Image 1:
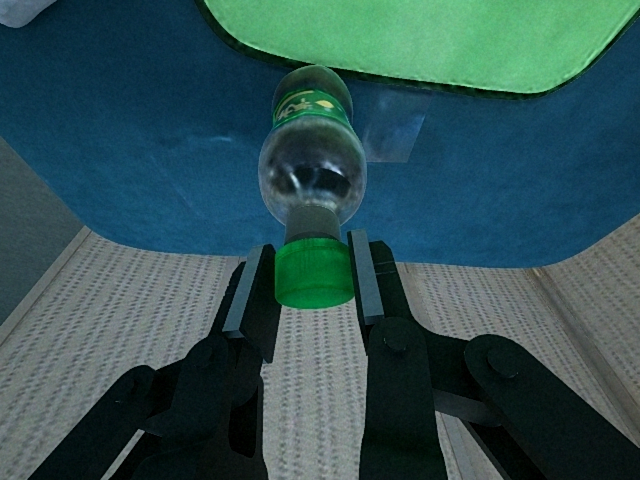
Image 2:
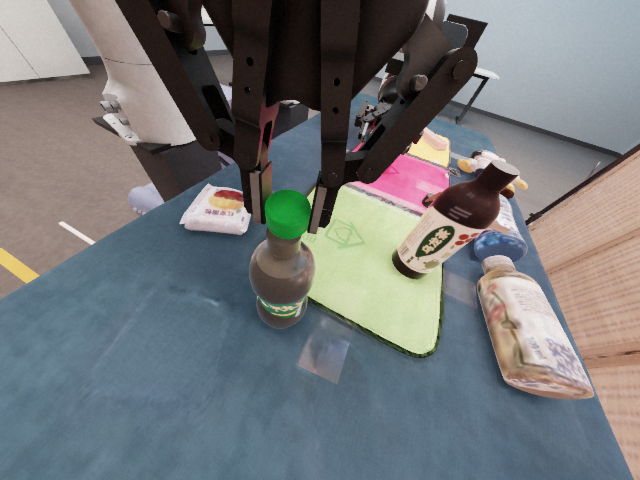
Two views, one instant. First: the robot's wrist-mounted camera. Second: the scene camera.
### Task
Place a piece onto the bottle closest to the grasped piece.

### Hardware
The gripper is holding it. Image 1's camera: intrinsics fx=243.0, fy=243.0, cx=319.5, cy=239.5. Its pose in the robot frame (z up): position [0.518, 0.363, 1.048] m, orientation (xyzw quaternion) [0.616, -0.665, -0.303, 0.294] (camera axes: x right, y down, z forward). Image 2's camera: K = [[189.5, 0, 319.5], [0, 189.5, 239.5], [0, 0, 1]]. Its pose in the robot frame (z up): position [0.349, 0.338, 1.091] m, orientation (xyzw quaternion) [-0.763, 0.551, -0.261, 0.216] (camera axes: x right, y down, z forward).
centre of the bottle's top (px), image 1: (312, 251)
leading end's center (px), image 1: (313, 256)
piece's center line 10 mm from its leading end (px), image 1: (315, 280)
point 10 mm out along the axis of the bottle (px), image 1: (312, 270)
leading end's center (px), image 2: (288, 220)
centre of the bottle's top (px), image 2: (284, 231)
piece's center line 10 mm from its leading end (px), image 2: (288, 212)
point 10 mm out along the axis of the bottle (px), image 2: (284, 222)
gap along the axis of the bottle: 6.9 mm
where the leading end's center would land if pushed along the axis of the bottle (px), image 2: (288, 227)
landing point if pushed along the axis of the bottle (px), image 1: (313, 243)

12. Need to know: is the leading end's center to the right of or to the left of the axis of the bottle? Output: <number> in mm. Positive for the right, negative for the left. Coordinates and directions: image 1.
0.3

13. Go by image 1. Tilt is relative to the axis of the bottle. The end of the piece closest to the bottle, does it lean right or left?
It leans left.

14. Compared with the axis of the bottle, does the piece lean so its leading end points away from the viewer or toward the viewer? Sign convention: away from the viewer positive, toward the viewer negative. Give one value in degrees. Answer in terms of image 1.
-10

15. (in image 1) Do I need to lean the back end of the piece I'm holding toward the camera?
Yes.

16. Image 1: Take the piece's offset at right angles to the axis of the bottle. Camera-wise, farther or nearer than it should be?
Nearer

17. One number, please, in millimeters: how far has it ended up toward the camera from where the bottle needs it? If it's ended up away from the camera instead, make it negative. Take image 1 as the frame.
+5.4 mm
